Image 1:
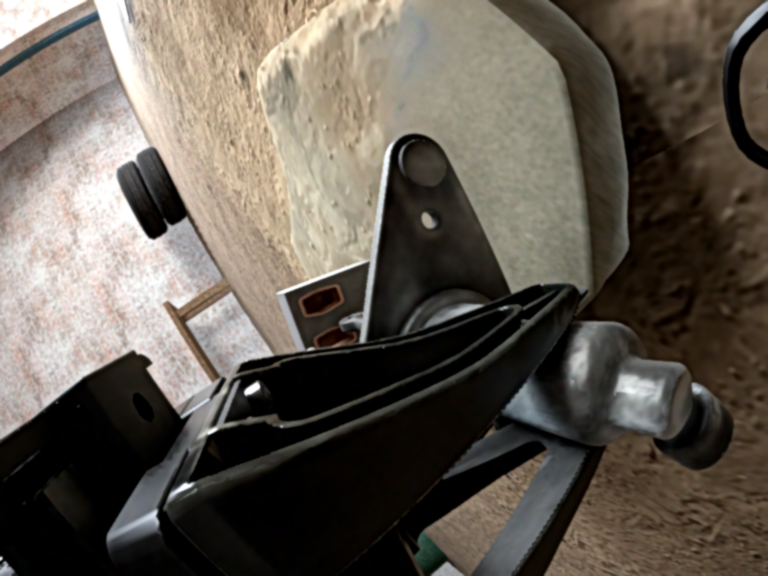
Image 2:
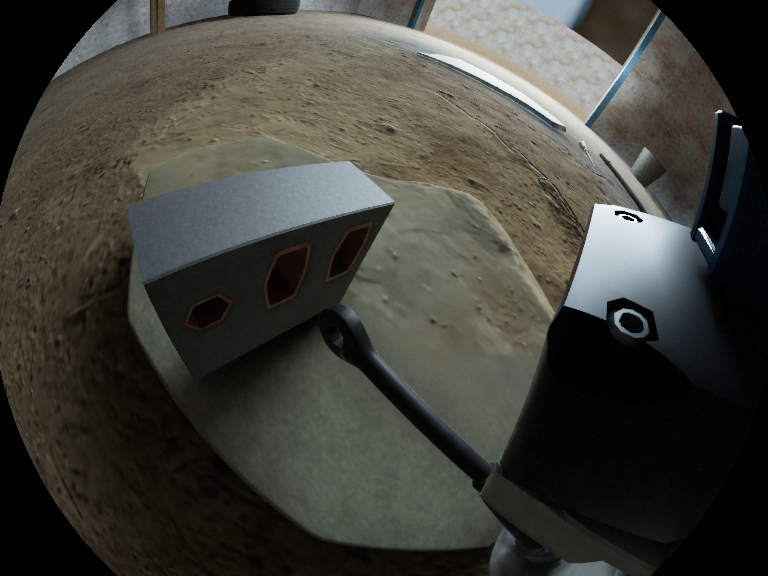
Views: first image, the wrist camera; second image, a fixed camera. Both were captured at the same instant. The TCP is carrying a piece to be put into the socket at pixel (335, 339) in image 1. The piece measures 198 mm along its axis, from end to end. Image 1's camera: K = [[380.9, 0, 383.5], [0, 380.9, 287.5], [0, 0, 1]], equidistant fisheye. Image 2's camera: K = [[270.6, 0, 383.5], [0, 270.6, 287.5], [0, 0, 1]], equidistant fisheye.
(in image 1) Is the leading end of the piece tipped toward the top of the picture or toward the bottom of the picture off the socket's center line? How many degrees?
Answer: 1° up
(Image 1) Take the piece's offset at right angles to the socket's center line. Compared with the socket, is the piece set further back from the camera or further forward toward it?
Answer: Further back
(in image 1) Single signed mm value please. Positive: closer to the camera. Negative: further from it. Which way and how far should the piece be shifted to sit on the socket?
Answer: 2.8
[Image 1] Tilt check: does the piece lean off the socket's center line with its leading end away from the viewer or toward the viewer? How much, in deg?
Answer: 3° away
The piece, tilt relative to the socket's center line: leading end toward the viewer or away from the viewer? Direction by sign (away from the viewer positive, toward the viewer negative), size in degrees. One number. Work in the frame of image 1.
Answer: 3
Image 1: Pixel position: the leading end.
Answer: (350,320)
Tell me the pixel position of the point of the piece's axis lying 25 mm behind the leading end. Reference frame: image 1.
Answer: (364,322)
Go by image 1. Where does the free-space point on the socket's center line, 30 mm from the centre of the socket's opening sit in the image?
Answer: (353,344)
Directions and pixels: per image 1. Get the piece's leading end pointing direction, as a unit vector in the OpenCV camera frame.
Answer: [-0.38, 0.03, 0.92]
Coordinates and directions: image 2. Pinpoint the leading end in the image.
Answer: (324,311)
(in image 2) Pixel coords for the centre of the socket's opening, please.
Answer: (285,278)
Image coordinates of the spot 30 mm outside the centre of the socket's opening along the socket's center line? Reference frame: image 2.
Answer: (347,359)
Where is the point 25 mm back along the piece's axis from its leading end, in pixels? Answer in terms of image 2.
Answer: (375,368)
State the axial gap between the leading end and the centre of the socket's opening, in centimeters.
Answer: 1.15
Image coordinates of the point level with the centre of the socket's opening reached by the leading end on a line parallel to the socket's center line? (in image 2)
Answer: (305,286)
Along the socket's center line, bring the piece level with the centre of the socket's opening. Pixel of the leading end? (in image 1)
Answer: (344,319)
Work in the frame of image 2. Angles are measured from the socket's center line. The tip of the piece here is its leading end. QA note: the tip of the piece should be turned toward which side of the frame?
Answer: Right
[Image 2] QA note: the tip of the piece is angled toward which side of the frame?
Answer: Left
